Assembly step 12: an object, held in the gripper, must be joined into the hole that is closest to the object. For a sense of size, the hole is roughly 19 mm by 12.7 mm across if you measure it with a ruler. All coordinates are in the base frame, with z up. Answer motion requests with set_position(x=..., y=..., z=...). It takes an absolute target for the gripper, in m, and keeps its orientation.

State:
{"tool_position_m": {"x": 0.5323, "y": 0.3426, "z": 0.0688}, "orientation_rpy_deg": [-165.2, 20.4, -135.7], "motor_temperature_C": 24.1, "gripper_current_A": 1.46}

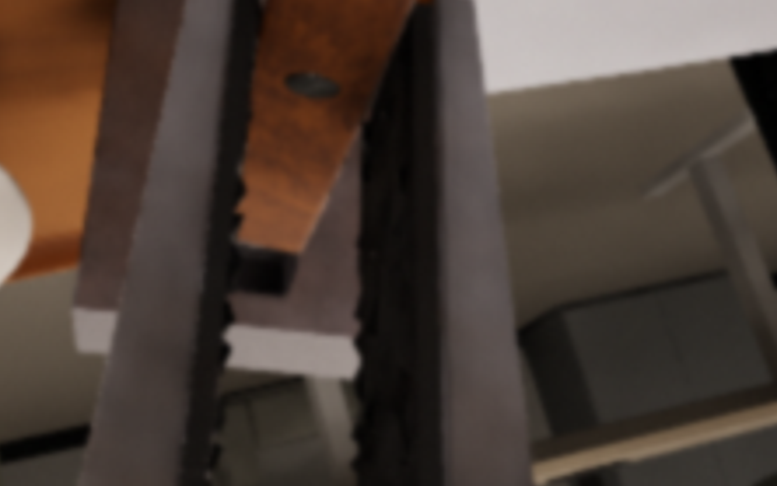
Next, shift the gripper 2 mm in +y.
set_position(x=0.5323, y=0.3446, z=0.0688)
